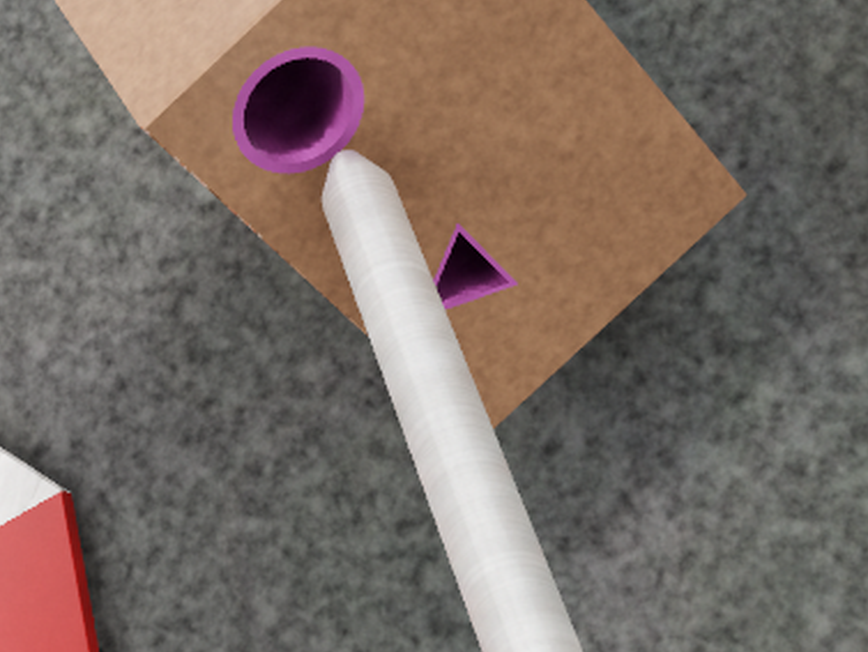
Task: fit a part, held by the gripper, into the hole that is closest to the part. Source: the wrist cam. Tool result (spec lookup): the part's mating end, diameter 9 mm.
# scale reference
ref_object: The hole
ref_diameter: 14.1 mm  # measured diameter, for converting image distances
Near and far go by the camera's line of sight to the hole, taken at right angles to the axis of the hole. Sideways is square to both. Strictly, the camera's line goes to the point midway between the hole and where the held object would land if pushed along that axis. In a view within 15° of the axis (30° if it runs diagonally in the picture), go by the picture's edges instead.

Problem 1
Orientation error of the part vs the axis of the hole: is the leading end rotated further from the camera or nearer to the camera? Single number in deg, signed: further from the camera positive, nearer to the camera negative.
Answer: -0.4
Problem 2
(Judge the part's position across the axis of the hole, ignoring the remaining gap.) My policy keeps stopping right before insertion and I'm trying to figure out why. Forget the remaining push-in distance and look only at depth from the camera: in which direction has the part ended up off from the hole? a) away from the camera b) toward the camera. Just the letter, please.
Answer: a
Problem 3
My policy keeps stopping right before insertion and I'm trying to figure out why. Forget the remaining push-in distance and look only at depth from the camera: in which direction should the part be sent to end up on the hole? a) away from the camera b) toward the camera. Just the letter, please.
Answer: b
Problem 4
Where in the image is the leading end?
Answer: (345, 162)
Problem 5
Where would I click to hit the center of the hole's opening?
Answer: (299, 111)
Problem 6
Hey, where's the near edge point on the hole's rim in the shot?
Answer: (268, 72)
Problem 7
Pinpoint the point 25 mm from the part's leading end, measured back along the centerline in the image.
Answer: (393, 287)
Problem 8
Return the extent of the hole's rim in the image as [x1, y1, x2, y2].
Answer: [243, 57, 353, 163]
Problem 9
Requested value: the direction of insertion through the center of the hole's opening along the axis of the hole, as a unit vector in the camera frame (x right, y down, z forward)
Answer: [-0.40, -0.50, 0.76]
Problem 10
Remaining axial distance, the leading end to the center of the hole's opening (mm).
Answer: 2 mm
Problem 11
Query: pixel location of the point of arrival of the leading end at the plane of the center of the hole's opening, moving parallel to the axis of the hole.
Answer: (339, 154)
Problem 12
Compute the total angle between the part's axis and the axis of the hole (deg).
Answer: 10.8
